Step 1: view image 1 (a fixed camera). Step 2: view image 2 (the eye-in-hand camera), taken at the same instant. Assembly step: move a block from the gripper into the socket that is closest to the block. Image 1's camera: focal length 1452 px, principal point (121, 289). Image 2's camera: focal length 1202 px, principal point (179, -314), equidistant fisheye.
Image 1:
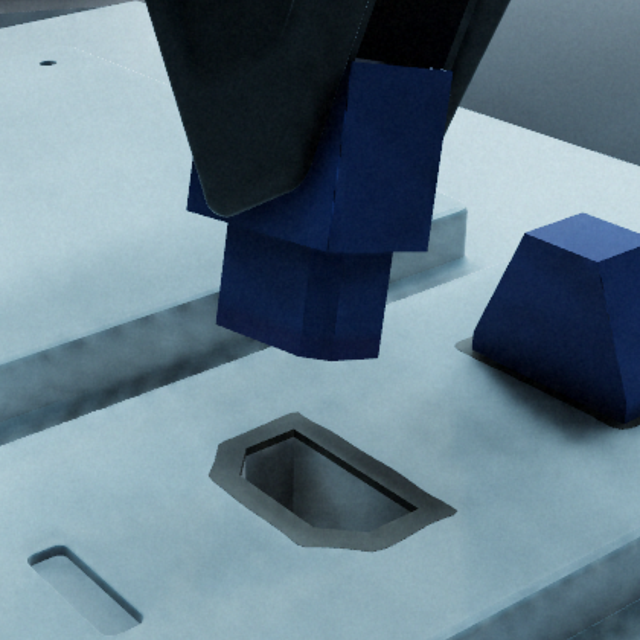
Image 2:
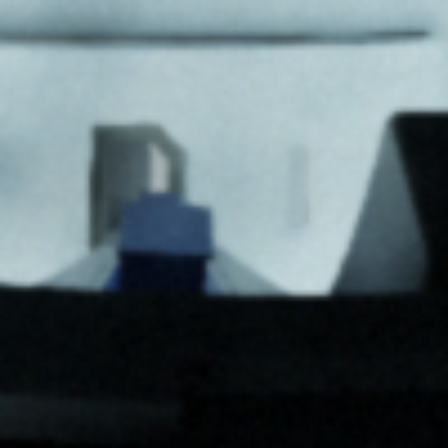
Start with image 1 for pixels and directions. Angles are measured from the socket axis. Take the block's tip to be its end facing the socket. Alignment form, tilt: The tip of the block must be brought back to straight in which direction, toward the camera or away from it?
The tip must be brought back 15° away from the camera.
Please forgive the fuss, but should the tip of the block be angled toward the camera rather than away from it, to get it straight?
No
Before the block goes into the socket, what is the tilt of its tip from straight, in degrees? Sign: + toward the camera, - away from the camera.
+15°
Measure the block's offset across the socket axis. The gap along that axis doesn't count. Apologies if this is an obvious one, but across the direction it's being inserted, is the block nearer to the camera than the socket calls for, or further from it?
further
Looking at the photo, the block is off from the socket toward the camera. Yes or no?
No
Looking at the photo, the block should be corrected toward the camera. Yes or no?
Yes
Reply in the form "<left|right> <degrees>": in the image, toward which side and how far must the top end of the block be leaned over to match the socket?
left 7
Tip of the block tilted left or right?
Left
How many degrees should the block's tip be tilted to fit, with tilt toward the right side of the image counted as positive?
7°
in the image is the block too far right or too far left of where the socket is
too far left
